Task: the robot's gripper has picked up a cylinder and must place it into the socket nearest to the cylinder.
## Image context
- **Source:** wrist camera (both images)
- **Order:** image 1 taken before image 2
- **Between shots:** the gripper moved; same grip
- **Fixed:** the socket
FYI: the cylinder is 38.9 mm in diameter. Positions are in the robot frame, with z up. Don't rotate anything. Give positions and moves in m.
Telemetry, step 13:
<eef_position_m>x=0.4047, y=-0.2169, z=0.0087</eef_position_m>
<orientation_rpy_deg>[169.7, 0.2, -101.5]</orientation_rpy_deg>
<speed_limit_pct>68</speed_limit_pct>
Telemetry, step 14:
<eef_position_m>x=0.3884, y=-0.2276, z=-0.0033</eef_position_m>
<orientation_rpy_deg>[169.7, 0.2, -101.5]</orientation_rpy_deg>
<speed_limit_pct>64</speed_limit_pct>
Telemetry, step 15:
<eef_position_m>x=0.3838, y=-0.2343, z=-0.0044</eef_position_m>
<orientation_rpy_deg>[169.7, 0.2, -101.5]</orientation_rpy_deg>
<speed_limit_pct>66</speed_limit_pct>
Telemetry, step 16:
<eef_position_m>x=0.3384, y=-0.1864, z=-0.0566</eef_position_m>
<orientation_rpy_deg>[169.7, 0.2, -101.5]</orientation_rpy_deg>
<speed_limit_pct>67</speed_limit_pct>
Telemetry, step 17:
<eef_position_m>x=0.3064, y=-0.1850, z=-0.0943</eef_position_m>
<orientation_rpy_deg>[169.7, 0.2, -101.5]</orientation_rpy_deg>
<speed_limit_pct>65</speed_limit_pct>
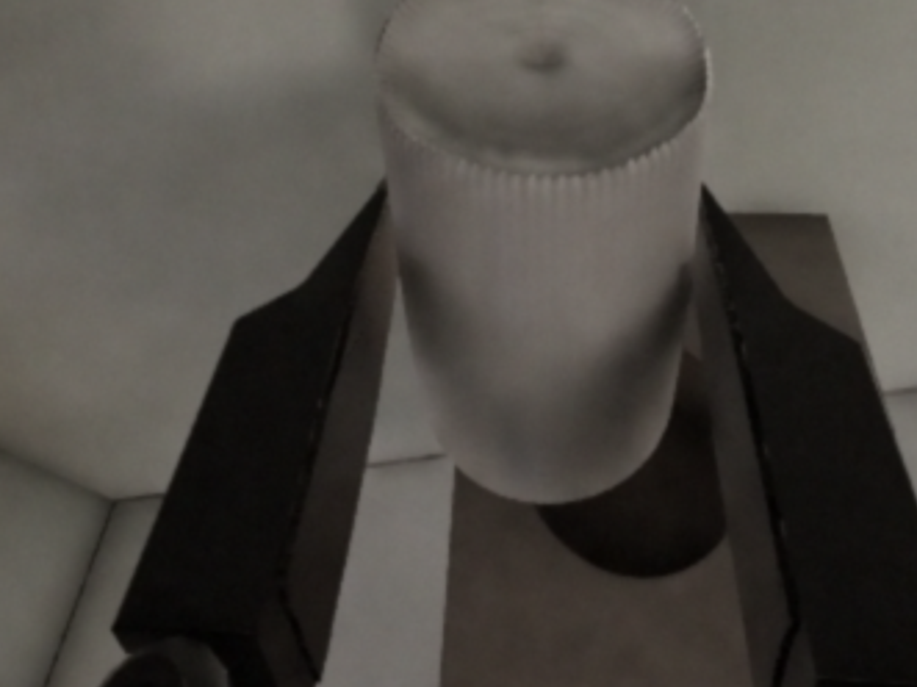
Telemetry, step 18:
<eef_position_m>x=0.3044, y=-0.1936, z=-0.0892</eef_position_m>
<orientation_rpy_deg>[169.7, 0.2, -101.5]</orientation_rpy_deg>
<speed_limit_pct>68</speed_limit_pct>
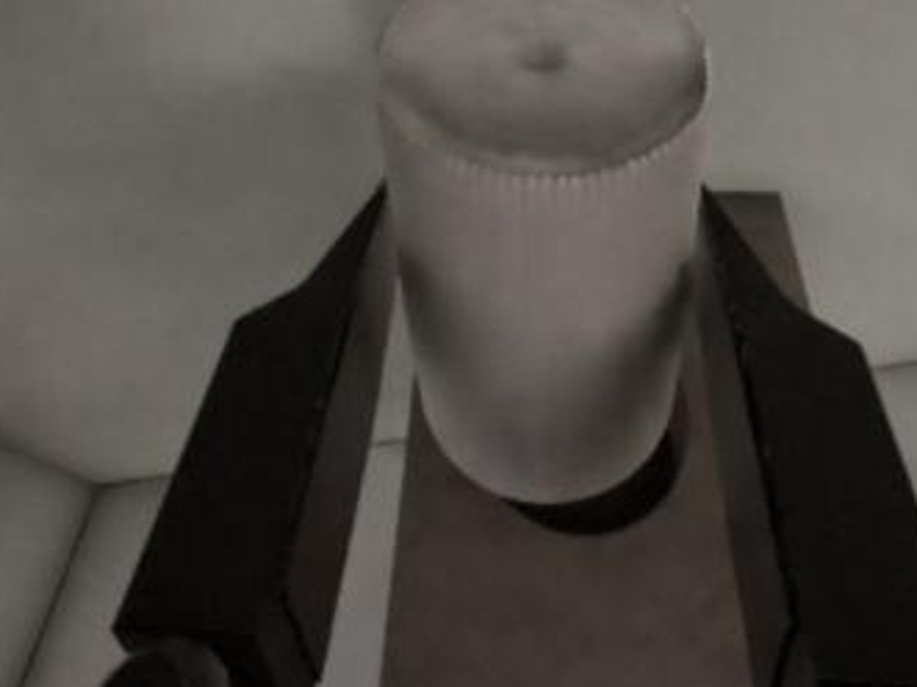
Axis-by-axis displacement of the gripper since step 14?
x=-0.0840, y=0.0340, z=-0.0859

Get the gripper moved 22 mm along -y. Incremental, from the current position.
x=0.0000, y=-0.0220, z=0.0000
